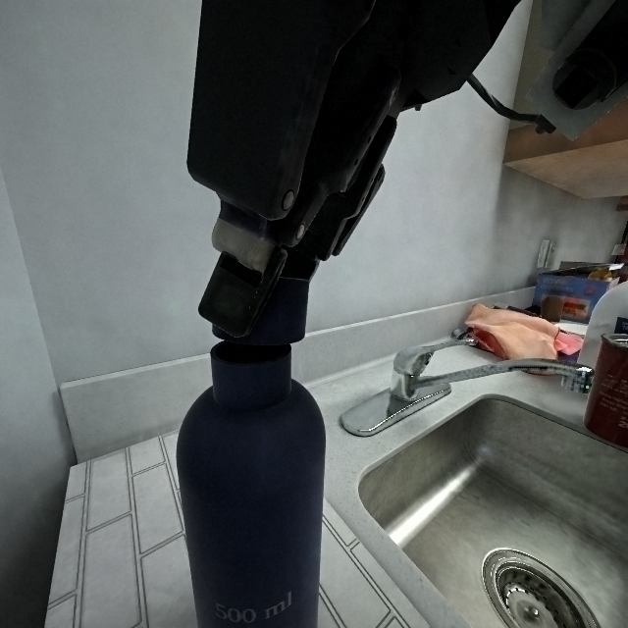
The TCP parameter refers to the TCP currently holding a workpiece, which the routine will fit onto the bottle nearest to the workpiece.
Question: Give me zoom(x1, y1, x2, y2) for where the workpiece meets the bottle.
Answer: zoom(170, 250, 370, 450)
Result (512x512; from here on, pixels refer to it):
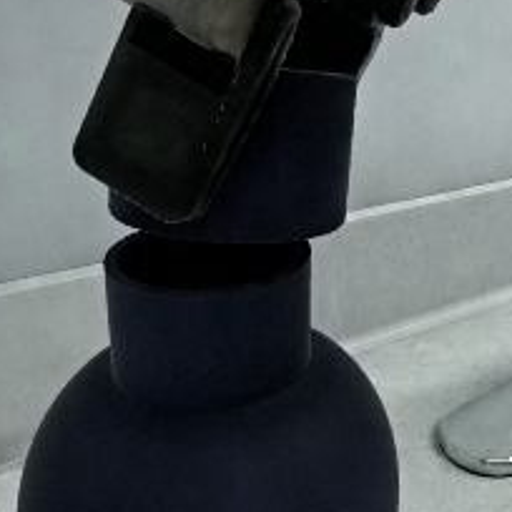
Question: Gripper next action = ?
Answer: Tilt the workpiece's top 5.1° to the left and 6.6° toward the viewer, pivoting on its lower end. Move the workpiece 3.9 mm to the left and 2.7 mm toward the viewer. Then guide it straight on.
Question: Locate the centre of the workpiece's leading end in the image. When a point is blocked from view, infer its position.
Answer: (230, 214)
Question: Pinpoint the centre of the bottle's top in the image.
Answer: (210, 250)
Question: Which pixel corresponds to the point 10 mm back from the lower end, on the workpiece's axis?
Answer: (234, 161)
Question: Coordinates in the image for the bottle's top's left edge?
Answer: (103, 256)
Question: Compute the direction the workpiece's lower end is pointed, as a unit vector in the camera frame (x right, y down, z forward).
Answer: [-0.09, 0.99, 0.13]
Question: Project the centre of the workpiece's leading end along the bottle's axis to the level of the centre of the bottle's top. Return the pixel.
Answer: (231, 243)
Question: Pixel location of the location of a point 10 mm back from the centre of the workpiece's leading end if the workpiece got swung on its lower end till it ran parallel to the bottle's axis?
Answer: (229, 162)
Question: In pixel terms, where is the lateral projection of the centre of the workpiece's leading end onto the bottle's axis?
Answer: (209, 220)
